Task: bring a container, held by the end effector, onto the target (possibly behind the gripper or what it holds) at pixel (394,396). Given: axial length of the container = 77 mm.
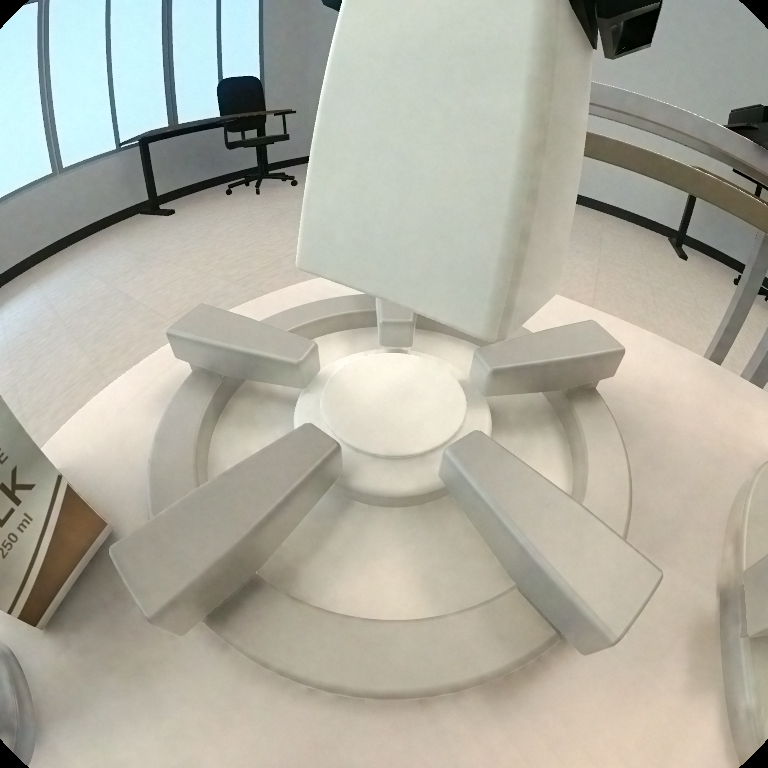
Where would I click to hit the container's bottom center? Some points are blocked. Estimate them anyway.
(439, 277)

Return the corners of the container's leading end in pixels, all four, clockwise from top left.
(289, 268), (410, 245), (557, 294), (498, 349)

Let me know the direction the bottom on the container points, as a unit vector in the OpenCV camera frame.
[-0.12, 0.82, 0.56]

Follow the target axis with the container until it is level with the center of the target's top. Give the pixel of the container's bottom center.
(421, 421)

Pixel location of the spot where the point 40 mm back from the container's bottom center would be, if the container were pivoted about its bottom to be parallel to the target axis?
(457, 31)

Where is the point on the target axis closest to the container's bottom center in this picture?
(400, 258)

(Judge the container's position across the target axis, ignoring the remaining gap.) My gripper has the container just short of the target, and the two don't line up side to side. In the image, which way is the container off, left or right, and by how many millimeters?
Right, 7.1 mm

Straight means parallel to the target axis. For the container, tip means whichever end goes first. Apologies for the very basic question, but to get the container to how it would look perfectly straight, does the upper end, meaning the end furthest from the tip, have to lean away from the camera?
No

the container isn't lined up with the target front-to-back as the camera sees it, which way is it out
forward, toward the camera

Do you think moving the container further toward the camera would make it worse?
Yes
